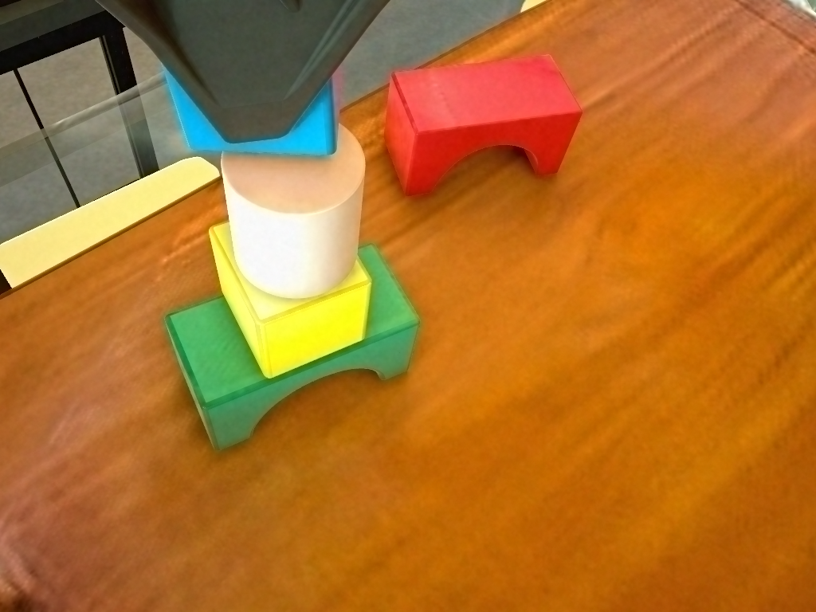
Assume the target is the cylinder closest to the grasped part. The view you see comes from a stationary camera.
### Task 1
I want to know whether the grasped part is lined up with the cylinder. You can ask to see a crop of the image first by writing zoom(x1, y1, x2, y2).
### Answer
zoom(100, 0, 450, 350)
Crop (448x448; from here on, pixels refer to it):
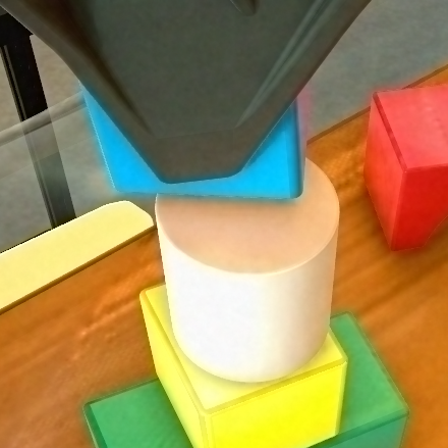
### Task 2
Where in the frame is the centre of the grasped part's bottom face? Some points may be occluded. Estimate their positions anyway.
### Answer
(216, 127)
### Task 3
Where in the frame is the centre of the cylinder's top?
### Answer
(248, 203)
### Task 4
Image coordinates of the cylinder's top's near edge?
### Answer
(252, 276)
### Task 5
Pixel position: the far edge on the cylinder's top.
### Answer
(244, 138)
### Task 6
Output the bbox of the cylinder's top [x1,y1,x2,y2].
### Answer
[155, 139, 339, 275]
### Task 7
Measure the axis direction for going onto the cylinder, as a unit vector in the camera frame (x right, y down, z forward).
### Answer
[-0.11, 0.53, 0.84]
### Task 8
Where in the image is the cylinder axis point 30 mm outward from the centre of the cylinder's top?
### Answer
(243, 40)
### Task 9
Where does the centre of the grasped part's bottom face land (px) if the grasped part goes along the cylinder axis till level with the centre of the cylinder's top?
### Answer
(217, 143)
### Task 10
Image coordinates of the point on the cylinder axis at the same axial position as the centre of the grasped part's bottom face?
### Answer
(248, 188)
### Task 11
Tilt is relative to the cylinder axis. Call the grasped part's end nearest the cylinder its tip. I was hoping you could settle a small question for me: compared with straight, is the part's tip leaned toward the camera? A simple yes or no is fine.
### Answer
No
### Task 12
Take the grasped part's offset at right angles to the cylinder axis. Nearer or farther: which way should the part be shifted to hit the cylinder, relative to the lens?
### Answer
Nearer
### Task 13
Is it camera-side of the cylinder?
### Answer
No.
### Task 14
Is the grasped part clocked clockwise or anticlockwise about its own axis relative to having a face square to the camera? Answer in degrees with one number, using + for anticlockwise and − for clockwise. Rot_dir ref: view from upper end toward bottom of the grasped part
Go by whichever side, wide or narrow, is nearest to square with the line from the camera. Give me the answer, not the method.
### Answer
-12.7
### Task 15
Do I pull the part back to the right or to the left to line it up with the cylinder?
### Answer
right
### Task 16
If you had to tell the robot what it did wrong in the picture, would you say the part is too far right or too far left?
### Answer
I'd say it's too far left.
